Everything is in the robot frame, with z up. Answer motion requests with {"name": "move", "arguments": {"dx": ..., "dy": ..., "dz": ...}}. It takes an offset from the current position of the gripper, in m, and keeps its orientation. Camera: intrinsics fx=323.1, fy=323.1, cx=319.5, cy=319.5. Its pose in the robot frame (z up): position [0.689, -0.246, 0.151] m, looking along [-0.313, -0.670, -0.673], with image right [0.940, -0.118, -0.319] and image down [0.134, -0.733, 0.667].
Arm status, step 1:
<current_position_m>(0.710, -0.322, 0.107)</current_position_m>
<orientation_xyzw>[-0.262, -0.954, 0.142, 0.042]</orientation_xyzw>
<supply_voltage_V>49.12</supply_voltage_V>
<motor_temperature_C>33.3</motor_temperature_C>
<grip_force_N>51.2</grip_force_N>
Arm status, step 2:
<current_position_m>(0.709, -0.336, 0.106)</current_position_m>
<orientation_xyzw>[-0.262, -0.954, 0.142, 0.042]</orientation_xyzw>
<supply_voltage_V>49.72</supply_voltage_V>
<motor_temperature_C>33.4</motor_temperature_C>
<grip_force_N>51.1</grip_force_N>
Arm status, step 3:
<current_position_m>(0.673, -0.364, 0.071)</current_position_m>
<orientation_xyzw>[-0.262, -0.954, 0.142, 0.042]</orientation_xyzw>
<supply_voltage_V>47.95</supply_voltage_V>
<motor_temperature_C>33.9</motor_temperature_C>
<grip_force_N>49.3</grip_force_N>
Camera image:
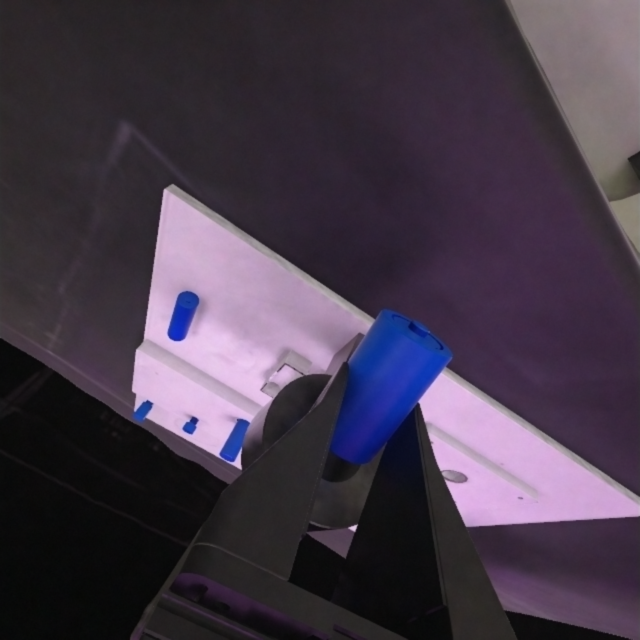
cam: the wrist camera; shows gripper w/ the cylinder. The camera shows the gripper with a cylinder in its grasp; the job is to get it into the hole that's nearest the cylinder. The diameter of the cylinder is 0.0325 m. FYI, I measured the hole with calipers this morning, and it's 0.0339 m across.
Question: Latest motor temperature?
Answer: 33.9 C
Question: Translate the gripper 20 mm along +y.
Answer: {"name": "move", "arguments": {"dx": 0.000, "dy": 0.020, "dz": 0.000}}
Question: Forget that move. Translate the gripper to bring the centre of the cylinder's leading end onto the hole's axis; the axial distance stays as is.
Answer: {"name": "move", "arguments": {"dx": 0.000, "dy": 0.000, "dz": 0.002}}
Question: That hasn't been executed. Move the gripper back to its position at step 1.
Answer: {"name": "move", "arguments": {"dx": 0.037, "dy": 0.042, "dz": 0.036}}
